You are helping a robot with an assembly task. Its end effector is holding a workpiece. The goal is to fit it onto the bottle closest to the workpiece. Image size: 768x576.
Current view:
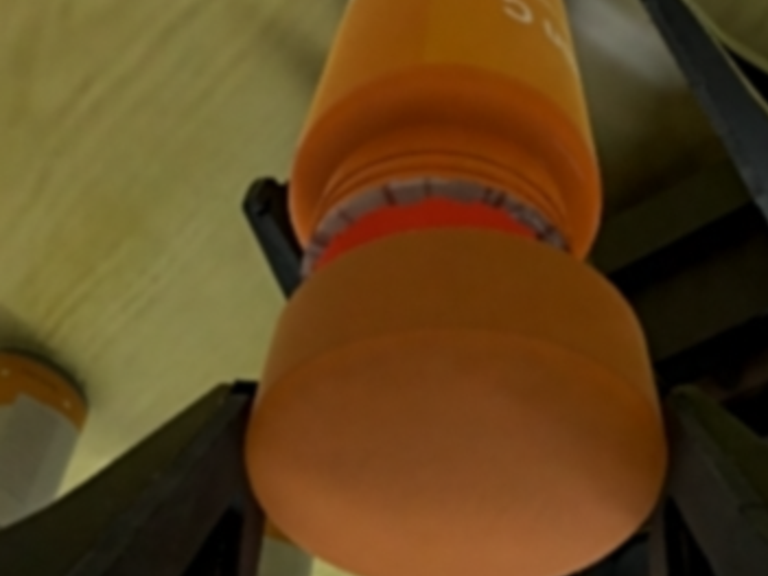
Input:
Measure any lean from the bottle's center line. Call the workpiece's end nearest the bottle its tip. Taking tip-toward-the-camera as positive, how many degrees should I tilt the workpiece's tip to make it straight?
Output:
5.3 degrees
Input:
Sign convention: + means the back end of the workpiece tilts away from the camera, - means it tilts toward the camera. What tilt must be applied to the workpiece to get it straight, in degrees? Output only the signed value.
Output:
+5.3
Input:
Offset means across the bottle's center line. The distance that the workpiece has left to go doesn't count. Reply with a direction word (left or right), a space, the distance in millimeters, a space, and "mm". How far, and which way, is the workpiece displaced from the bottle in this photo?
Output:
right 3.1 mm
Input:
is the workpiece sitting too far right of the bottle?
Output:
yes
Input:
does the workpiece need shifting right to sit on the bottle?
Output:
no
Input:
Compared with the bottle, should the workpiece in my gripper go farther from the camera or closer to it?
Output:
It should go closer to the camera.
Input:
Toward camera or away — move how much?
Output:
1.6 mm toward the camera.
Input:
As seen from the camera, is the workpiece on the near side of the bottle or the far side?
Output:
far
